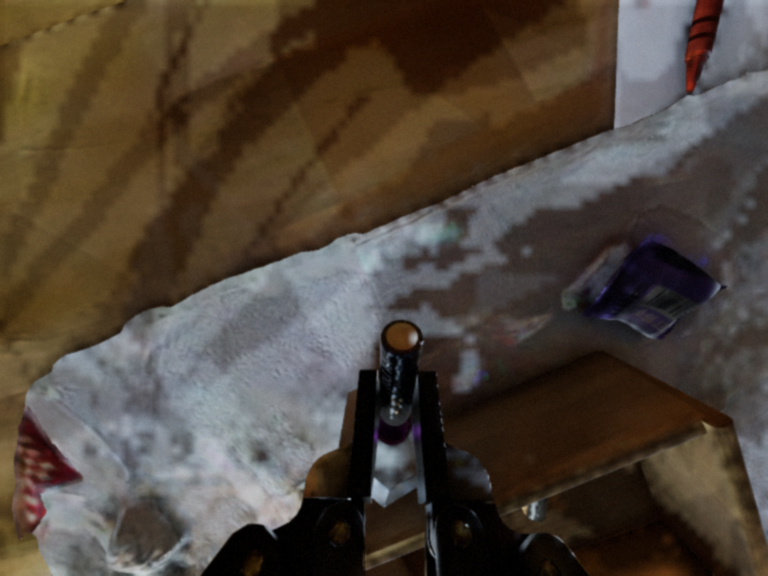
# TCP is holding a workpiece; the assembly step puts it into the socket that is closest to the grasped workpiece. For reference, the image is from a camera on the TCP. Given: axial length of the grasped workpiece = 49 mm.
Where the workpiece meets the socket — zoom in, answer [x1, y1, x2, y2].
[310, 300, 460, 450]
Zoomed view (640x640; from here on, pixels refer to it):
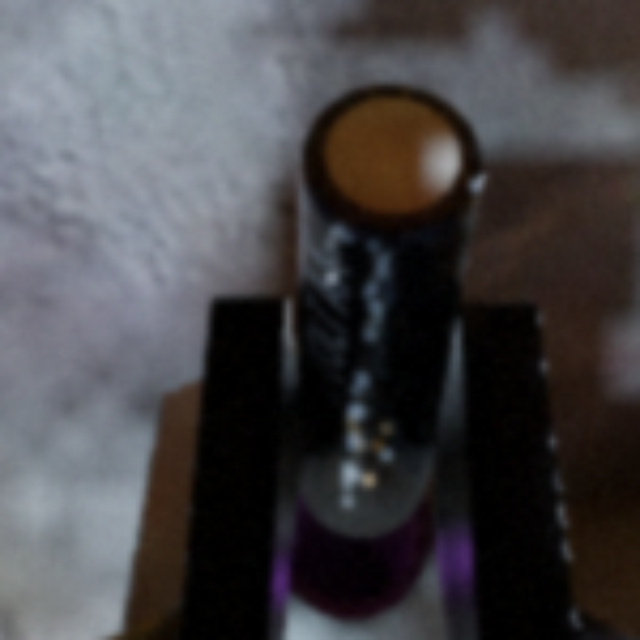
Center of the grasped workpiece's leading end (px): [361, 470]
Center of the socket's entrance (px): [347, 523]
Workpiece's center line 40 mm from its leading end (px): [402, 237]
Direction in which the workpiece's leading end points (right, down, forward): [-0.05, 0.75, 0.66]
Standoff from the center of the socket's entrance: 16.5 mm
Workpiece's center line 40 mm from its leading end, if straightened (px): [410, 230]
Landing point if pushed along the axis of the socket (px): [346, 540]
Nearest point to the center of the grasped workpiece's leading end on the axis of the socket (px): [362, 453]
